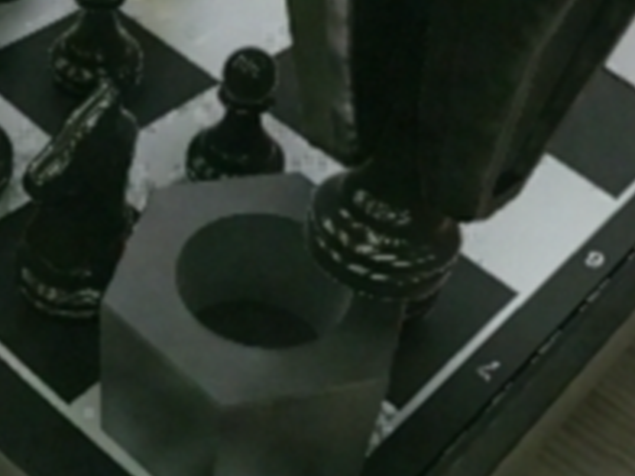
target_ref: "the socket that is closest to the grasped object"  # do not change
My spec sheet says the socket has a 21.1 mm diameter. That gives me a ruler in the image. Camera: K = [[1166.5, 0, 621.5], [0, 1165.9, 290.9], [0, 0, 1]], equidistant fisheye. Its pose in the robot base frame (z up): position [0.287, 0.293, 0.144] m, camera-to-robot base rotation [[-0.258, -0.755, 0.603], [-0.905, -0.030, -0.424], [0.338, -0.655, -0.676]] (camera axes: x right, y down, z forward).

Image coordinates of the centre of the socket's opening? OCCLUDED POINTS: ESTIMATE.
(264, 277)
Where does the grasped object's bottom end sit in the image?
(375, 251)
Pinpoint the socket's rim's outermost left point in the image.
(177, 256)
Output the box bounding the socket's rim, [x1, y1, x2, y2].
[175, 212, 352, 348]
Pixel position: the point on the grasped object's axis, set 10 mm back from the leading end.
(402, 181)
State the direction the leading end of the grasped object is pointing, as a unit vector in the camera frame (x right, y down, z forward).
[-0.40, 0.75, 0.53]
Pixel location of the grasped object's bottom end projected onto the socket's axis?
(271, 236)
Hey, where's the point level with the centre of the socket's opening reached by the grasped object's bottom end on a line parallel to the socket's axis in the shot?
(364, 292)
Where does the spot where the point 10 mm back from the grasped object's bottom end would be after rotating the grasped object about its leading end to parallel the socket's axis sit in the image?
(393, 188)
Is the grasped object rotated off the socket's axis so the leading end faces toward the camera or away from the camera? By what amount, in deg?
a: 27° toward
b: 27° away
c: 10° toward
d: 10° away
c
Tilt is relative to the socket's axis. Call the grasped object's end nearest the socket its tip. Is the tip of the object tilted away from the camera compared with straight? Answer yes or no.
no
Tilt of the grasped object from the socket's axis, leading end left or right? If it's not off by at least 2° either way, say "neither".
left
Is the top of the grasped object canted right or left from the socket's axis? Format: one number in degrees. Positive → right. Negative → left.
5
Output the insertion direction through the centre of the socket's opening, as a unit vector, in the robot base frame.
[0.00, 0.00, -1.00]
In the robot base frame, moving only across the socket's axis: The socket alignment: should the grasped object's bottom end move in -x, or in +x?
+x
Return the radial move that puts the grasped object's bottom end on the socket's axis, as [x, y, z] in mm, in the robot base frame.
[1.8, 11.8, 0.0]
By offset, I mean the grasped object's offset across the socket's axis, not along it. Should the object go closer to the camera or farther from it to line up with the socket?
Closer
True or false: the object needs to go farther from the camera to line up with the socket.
False
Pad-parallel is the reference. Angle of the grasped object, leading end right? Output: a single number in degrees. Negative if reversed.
-7
